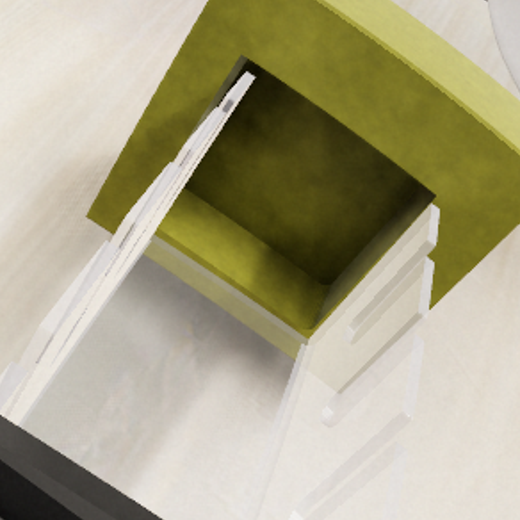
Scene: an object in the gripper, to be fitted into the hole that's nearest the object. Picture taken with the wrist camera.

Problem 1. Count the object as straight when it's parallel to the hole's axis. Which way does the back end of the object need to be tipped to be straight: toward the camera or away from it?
The back end needs to be tipped away from the camera.

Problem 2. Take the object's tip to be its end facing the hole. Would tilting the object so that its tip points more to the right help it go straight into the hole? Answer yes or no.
yes

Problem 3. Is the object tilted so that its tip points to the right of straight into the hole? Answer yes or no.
no

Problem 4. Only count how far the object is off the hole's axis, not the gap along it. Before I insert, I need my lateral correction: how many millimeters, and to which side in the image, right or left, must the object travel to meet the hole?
3.4 mm, left

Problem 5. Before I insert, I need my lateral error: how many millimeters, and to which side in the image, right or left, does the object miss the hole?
3.4 mm, right

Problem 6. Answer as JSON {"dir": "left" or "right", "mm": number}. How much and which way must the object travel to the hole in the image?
{"dir": "left", "mm": 3.4}
